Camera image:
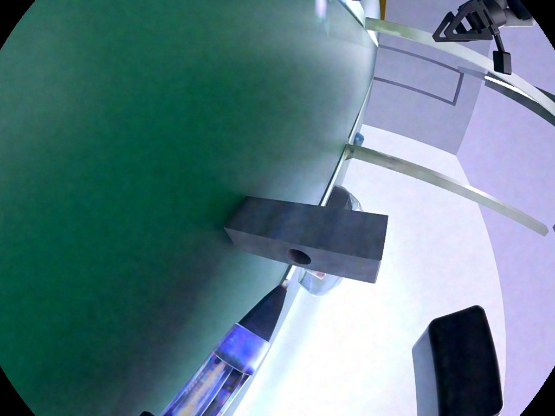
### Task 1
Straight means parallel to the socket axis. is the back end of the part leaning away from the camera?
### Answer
yes
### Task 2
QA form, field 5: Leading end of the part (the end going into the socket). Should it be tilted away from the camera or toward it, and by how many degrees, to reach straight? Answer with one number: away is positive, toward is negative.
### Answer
3°
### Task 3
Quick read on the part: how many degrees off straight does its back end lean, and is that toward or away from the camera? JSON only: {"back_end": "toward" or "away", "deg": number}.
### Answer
{"back_end": "away", "deg": 3}
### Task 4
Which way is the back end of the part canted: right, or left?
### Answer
It's canted left.
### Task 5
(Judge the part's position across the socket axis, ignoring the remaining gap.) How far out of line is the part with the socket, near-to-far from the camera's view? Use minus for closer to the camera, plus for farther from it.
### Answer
+2.6 mm
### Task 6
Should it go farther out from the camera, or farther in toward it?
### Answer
Farther in toward the camera, 2.6 mm.
